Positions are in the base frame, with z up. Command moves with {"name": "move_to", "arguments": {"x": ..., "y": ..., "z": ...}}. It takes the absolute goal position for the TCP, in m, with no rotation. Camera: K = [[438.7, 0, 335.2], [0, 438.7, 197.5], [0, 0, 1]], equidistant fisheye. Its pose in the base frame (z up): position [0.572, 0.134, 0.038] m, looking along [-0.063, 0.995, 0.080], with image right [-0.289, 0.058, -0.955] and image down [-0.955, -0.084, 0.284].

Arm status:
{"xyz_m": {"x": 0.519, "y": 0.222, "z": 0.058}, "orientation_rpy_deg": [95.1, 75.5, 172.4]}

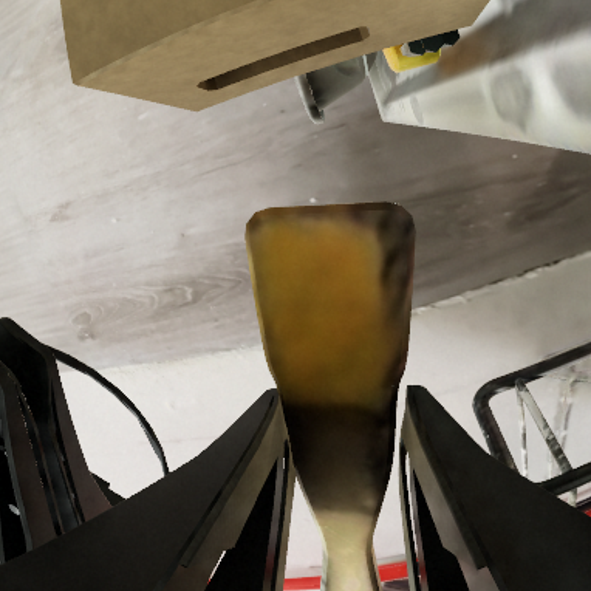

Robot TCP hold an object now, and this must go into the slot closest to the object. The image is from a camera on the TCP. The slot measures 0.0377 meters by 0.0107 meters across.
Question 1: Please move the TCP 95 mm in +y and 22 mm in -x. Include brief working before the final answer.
Now at {"x": 0.519, "y": 0.222, "z": 0.058}
Move by {"x": -0.022, "y": 0.095, "z": 0.000}
x: 0.519 - 0.022 = 0.497
y: 0.222 + 0.095 = 0.317
z: 0.058 + 0.000 = 0.058
=> {"name": "move_to", "arguments": {"x": 0.497, "y": 0.317, "z": 0.058}}
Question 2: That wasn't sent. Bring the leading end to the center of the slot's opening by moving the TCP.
{"name": "move_to", "arguments": {"x": 0.551, "y": 0.222, "z": 0.058}}
